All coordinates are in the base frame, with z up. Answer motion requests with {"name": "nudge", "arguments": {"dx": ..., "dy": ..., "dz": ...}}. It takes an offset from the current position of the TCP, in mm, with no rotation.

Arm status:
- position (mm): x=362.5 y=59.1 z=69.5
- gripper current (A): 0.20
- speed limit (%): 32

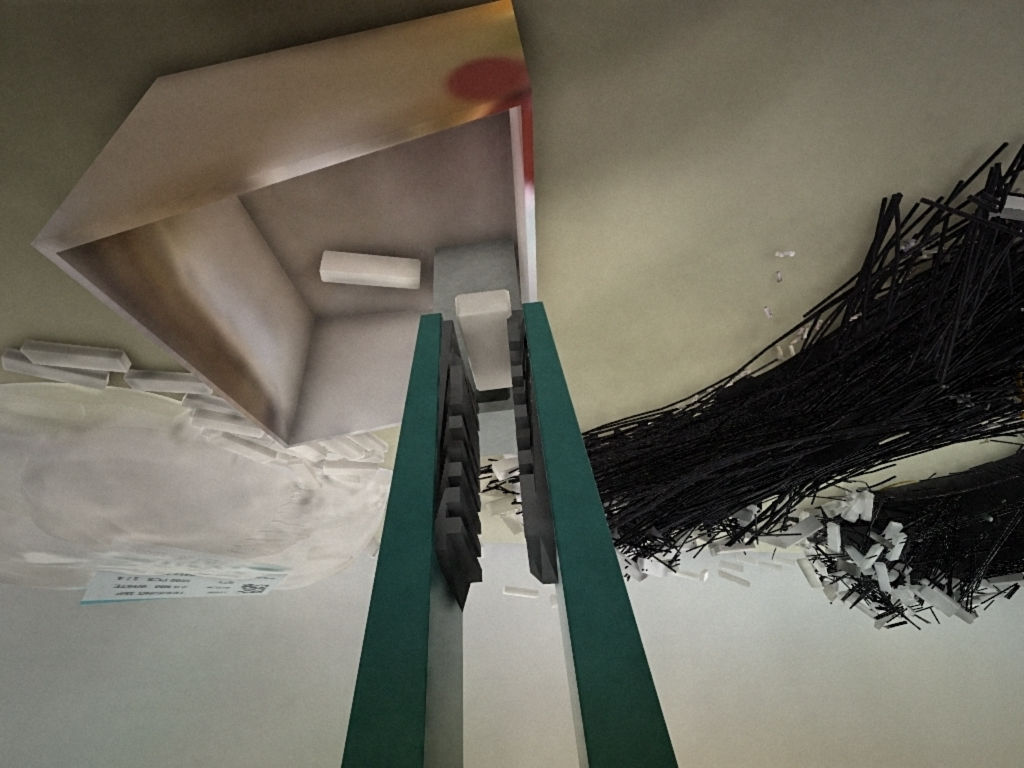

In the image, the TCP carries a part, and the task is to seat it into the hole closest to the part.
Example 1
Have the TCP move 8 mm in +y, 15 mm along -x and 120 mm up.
{"name": "nudge", "arguments": {"dx": -15.0, "dy": 8.0, "dz": 120.0}}
